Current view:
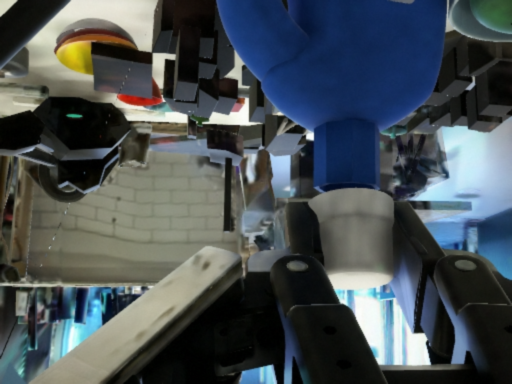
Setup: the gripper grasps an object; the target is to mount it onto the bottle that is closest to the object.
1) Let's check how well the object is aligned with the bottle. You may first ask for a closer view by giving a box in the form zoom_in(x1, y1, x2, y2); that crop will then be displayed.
zoom_in(270, 160, 430, 320)
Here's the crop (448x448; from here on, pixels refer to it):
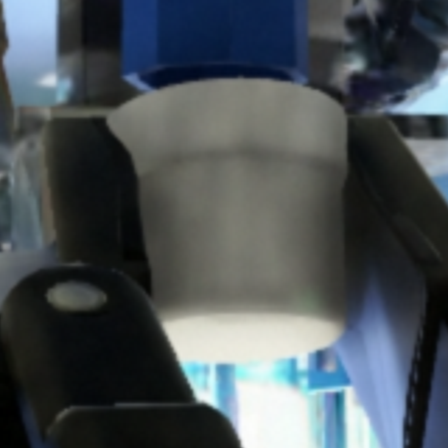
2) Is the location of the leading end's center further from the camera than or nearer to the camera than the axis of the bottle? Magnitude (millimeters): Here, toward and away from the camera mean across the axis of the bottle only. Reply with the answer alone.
nearer, 5 mm
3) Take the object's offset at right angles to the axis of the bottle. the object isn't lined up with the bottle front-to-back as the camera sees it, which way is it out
forward, toward the camera
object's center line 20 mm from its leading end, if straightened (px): [223, 318]
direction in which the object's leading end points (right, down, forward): [0.01, -0.91, 0.40]
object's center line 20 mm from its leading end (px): [234, 310]
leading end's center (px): [222, 126]
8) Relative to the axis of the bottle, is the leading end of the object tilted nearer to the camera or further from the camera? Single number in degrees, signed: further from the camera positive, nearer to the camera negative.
13
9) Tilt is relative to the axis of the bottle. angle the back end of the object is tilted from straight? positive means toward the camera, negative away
+13°
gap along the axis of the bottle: 6 mm
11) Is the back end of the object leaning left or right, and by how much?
Right, 3°
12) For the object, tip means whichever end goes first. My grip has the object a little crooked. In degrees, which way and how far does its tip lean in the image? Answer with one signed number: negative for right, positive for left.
3°
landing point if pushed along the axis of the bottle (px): [222, 71]
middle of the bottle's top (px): [215, 79]
